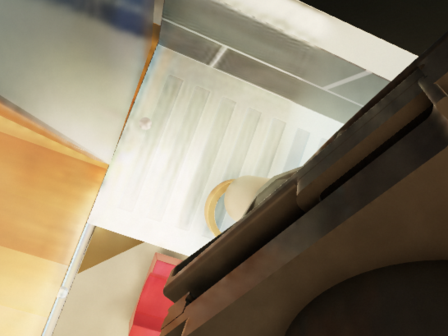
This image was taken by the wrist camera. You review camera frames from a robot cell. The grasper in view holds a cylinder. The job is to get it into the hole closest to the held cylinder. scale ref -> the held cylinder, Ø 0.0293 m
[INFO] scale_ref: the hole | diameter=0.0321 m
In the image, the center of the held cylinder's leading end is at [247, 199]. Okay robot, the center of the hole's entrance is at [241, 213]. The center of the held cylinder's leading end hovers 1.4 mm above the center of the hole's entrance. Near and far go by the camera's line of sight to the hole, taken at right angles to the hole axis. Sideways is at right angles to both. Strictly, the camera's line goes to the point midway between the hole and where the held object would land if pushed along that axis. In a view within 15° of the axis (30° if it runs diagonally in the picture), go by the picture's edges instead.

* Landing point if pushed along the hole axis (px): [247, 199]
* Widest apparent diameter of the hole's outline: 54 px
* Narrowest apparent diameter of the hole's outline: 52 px
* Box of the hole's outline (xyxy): [214, 186, 266, 240]
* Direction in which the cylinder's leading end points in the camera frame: [-0.26, 0.03, 0.97]
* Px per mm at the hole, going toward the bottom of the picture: 1.7
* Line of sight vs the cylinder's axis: 17°
